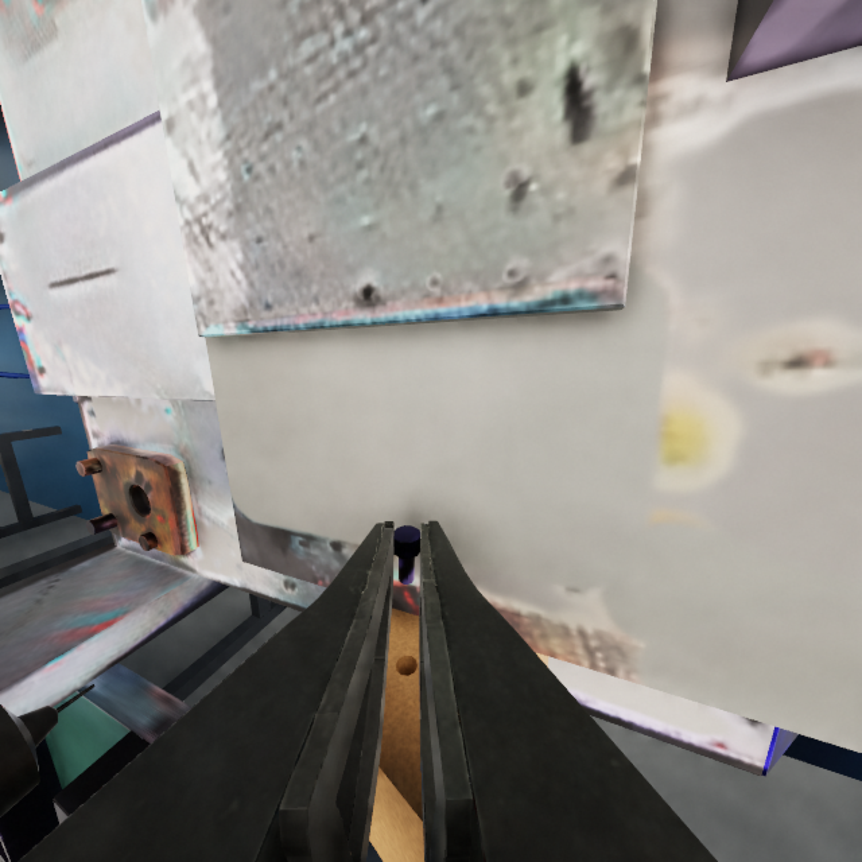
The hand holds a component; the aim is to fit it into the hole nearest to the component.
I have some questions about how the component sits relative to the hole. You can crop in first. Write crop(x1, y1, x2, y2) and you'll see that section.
crop(260, 470, 500, 710)
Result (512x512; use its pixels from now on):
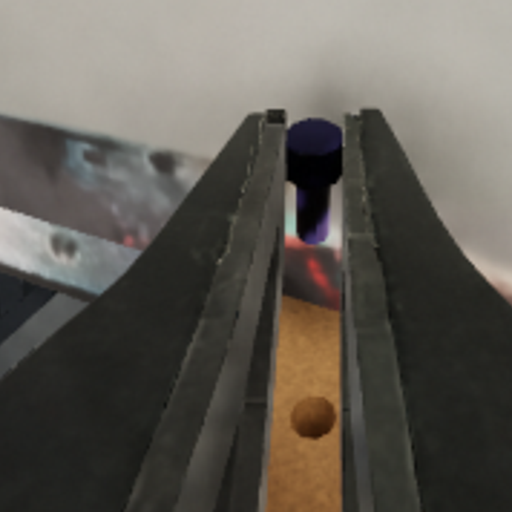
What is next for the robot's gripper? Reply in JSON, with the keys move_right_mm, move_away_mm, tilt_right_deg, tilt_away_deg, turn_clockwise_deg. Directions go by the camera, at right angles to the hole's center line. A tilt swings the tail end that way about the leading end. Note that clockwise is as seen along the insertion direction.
{"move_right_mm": -0.1, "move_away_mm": -3.7, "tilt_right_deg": 0, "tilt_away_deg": 5, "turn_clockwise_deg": 0}
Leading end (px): (313, 234)
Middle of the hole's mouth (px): (313, 416)
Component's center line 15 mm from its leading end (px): (313, 147)
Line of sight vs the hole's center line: 41°
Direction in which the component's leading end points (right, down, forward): [-0.03, 0.95, 0.30]
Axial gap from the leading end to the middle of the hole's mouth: 28 mm
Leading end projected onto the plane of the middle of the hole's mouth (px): (313, 394)
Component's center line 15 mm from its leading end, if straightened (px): (312, 142)
